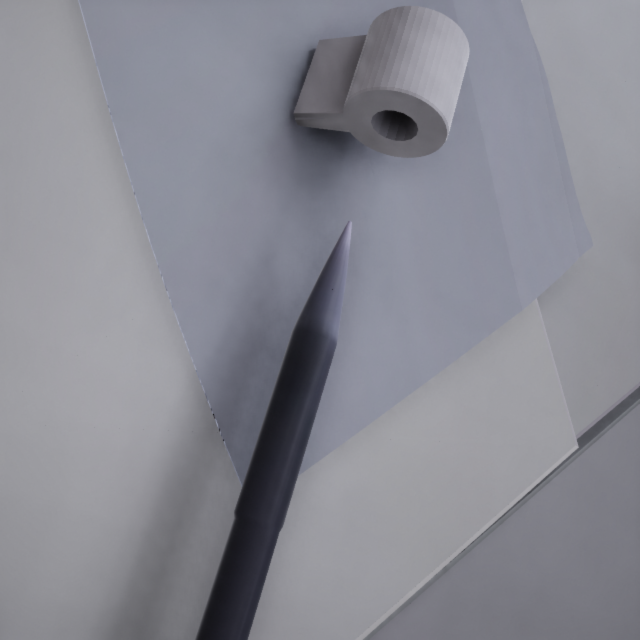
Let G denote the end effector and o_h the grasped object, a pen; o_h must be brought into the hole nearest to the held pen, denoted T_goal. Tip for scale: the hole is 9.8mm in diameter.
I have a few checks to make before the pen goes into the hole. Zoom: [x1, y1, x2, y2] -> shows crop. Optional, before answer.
[190, 40, 570, 420]
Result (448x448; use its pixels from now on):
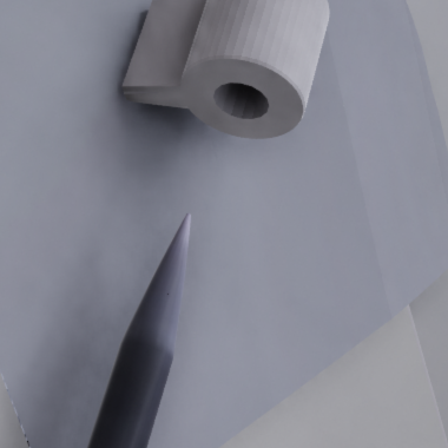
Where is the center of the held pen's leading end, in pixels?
(188, 214)
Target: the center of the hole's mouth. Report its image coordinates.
(241, 101)
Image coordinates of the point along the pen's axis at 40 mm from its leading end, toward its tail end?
(121, 436)
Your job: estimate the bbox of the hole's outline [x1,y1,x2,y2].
[213, 82, 268, 119]
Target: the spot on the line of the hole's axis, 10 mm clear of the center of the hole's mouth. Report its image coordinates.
(227, 149)
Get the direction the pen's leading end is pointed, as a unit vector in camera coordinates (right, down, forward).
[0.27, -0.91, 0.32]
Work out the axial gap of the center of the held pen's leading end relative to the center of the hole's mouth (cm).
2.2 cm
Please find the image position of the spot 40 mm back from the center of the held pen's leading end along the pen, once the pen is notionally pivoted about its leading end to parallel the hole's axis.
(121, 437)
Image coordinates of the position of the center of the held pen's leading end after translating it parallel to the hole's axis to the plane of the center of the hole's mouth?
(220, 108)
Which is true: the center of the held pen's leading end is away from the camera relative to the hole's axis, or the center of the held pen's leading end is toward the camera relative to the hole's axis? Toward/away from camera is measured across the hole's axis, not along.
Away
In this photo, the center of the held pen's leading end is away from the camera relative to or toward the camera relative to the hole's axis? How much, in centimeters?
Away, 0.4 cm
